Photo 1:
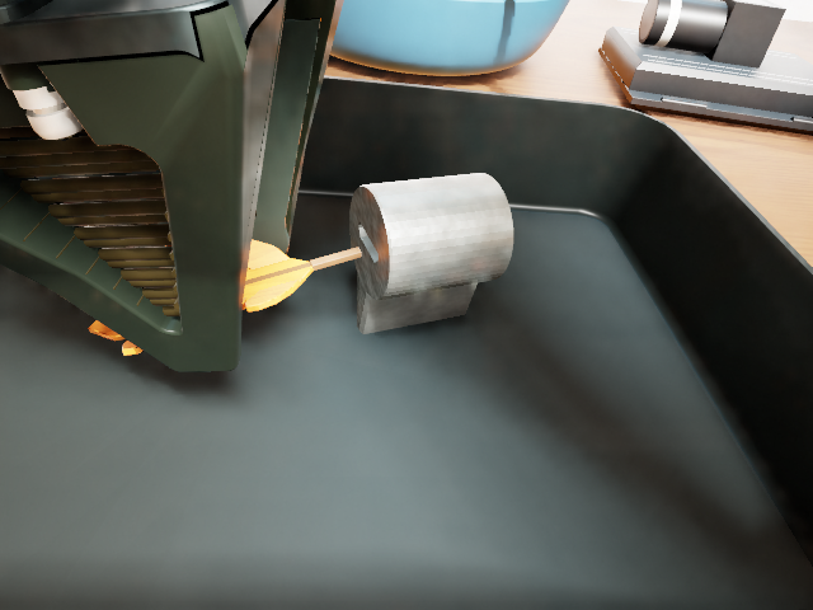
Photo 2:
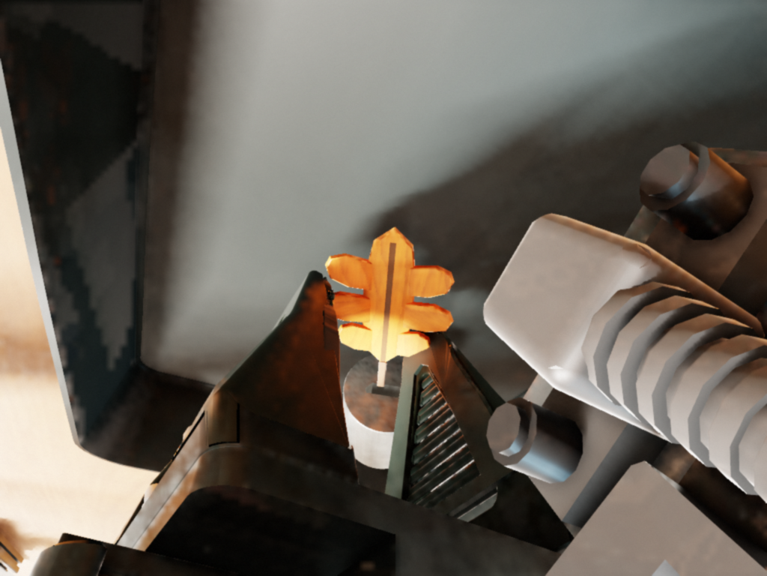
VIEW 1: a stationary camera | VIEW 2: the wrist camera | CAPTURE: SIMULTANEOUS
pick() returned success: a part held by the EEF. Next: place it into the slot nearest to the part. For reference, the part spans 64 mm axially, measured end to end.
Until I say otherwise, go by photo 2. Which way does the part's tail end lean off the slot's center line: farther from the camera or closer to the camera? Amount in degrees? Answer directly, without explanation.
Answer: farther, 9°
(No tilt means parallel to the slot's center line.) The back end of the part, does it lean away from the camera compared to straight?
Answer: Yes
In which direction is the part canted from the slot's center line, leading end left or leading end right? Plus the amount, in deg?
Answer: right, 1°
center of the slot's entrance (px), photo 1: [368, 243]
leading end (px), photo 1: [360, 251]
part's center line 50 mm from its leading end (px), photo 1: [155, 310]
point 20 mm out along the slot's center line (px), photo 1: [291, 254]
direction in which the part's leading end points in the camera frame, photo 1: [0.91, -0.29, 0.28]
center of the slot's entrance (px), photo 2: [387, 390]
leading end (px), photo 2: [380, 384]
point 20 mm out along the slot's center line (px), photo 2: [391, 360]
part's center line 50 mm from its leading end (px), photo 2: [390, 272]
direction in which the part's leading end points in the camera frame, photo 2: [-0.06, 0.72, 0.69]
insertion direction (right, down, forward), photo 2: [-0.06, 0.60, 0.80]
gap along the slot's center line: 3 mm
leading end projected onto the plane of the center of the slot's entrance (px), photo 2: [380, 388]
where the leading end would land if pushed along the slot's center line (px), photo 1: [371, 250]
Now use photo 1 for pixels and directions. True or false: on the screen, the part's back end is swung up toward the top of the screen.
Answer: False
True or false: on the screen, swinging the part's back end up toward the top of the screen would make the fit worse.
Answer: False
